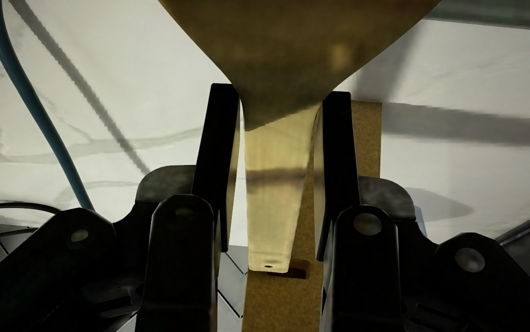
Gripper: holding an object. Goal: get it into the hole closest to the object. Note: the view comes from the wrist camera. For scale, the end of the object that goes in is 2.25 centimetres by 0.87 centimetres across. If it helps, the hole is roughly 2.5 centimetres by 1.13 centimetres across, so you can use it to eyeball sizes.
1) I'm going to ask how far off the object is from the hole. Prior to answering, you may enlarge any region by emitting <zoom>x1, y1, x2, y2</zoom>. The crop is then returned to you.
<zoom>190, 172, 350, 332</zoom>
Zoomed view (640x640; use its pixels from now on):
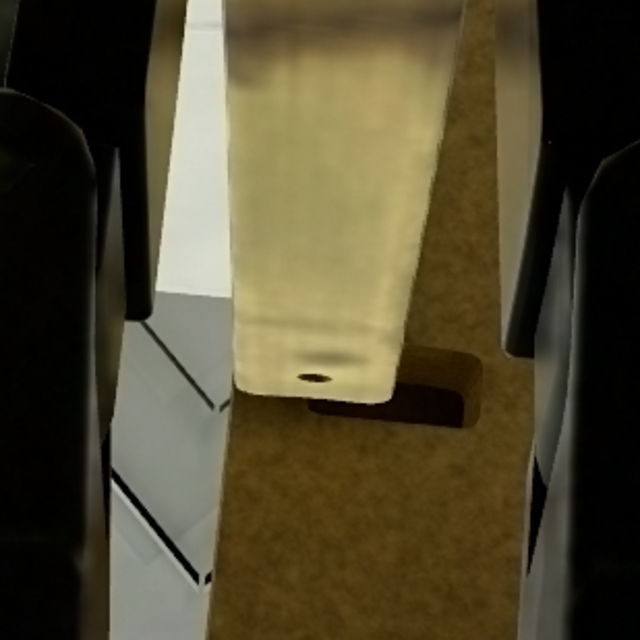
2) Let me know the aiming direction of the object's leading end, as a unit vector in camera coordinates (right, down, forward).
[-0.01, 0.40, 0.92]
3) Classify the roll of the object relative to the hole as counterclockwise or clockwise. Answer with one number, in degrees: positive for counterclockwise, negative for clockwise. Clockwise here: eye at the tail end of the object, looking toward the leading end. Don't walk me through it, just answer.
+1
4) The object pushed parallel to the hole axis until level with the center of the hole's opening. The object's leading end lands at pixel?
(314, 375)
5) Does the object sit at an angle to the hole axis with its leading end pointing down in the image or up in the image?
down
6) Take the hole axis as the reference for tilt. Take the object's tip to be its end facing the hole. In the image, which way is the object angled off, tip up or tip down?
Tip down
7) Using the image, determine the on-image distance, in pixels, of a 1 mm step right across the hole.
6.9
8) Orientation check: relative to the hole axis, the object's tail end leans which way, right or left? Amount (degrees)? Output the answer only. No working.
0°
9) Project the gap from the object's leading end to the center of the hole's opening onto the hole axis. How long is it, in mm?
Unclear when looking along the axis: roughly 0 to 26 mm. A side view would settle it.
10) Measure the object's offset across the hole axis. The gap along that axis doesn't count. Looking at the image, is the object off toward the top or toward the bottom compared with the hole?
It's off toward the top of the image.
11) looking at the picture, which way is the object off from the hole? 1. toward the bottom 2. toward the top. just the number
2
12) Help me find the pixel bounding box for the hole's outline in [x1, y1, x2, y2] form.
[307, 339, 482, 428]
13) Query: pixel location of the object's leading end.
(314, 372)
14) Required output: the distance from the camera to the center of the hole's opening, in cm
32.7 cm
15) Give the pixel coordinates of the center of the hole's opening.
(395, 382)
